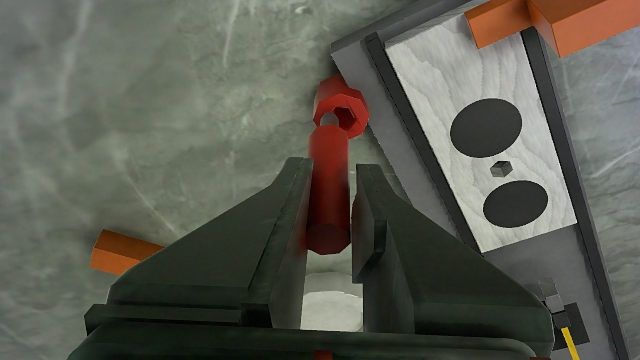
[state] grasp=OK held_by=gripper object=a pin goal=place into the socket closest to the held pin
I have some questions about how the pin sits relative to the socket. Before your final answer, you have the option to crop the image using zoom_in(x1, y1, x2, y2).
zoom_in(280, 60, 400, 180)
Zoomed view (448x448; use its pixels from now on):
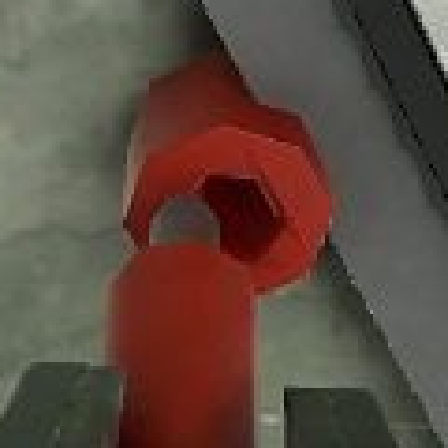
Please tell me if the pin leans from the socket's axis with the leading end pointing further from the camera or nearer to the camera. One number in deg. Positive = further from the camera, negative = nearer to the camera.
-4
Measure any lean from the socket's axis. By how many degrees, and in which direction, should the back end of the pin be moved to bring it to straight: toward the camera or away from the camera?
4°, toward the camera
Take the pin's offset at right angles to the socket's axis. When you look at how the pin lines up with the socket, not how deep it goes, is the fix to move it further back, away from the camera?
Yes
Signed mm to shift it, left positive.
-3.8 mm
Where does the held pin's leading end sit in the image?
(186, 209)
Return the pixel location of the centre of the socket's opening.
(228, 219)
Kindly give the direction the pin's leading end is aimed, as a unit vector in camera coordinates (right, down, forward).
[0.03, -0.67, 0.74]
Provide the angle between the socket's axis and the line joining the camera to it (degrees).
31°
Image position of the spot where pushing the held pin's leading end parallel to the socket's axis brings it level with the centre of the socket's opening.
(186, 202)
